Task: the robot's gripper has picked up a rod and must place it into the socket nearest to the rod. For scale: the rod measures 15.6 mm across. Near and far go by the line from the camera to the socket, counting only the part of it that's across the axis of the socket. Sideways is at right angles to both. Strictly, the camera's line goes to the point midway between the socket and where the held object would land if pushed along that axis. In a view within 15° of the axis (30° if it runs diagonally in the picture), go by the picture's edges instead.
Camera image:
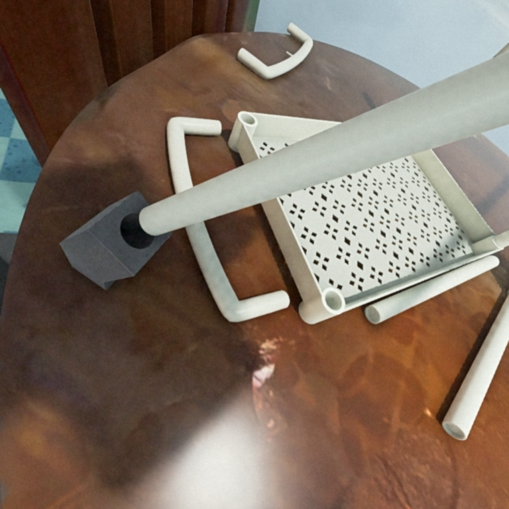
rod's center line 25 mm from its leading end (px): (184, 209)

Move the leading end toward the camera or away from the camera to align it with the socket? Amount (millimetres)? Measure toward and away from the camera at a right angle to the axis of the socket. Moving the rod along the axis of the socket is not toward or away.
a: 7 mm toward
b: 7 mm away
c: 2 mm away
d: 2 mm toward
a

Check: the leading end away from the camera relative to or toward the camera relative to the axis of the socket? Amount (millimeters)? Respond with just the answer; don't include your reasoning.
7 mm away
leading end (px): (152, 221)
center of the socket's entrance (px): (138, 231)
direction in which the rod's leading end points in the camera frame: [-0.82, 0.15, 0.55]
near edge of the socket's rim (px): (122, 237)

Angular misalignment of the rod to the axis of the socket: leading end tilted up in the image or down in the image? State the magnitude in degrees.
1° up
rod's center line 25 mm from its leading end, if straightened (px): (183, 208)
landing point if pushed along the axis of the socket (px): (146, 223)
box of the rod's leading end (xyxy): [138, 206, 164, 235]
